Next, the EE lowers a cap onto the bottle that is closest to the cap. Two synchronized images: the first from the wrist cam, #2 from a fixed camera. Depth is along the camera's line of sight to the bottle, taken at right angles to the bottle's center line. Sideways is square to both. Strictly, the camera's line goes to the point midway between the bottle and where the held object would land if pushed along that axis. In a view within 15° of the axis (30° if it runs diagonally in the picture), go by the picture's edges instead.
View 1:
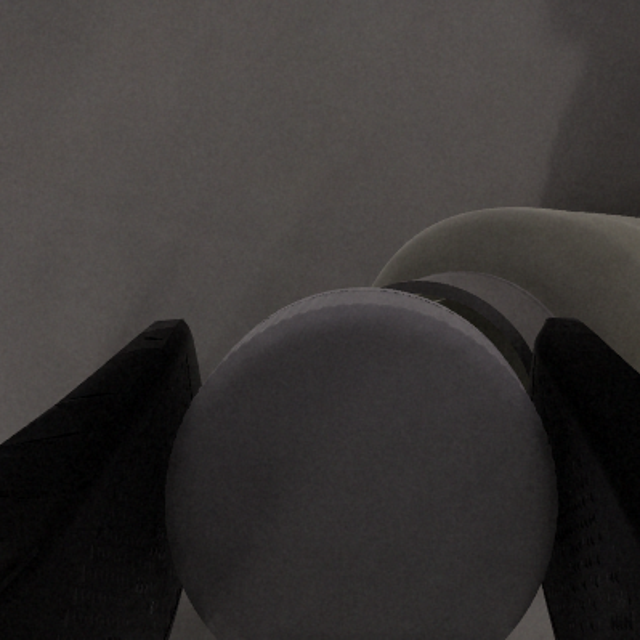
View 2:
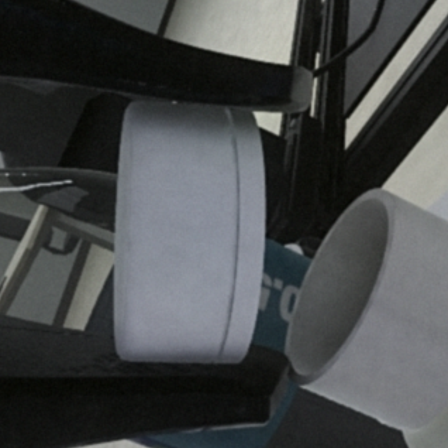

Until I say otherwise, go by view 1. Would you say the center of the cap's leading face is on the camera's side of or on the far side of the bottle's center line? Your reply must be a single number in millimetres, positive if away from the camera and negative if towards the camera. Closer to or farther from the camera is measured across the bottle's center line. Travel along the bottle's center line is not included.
+2

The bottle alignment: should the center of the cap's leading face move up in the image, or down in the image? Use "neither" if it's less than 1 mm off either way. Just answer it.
Up

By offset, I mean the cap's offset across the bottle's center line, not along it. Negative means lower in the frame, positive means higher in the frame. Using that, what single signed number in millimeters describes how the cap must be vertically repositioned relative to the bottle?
+2 mm

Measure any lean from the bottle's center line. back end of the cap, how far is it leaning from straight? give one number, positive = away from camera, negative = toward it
-19°

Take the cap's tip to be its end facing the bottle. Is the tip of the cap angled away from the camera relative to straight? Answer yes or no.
yes
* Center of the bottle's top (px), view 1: [421, 412]
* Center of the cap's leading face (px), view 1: [365, 460]
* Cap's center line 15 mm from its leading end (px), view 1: [361, 498]
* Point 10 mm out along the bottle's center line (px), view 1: [392, 426]
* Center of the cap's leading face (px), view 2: [238, 235]
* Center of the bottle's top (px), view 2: [336, 285]
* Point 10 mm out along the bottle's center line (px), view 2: [280, 259]
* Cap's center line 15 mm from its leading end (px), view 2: [138, 231]
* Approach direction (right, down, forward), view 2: [0.85, 0.40, 0.34]
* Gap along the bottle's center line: 17 mm
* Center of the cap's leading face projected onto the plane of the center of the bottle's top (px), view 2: [333, 278]
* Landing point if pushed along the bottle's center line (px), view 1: [417, 432]

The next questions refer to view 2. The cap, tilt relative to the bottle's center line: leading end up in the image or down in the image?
Up

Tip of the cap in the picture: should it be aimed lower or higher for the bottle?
lower
